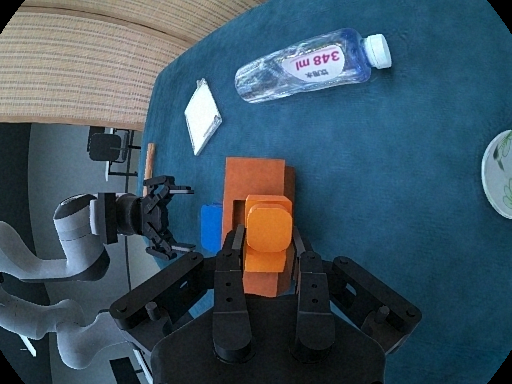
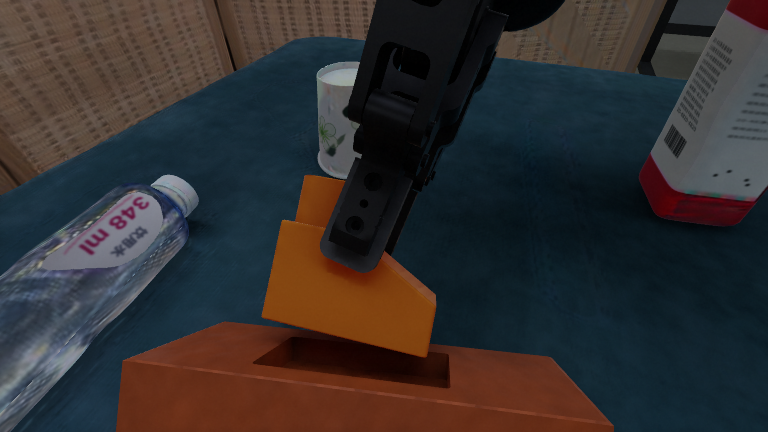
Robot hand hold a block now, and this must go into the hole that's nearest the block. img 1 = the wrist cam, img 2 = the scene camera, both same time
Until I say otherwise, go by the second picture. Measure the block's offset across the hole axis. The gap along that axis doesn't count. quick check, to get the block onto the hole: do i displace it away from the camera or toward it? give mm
toward the camera, 15 mm
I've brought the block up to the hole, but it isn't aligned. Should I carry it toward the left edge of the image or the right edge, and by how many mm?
The right edge, 4 mm
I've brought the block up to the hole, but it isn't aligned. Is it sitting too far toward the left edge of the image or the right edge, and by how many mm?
The left edge, 4 mm
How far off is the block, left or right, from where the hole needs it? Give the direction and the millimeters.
4 mm left
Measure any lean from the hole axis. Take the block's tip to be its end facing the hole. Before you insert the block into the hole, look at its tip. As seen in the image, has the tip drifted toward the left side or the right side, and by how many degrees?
The left side, 8 degrees
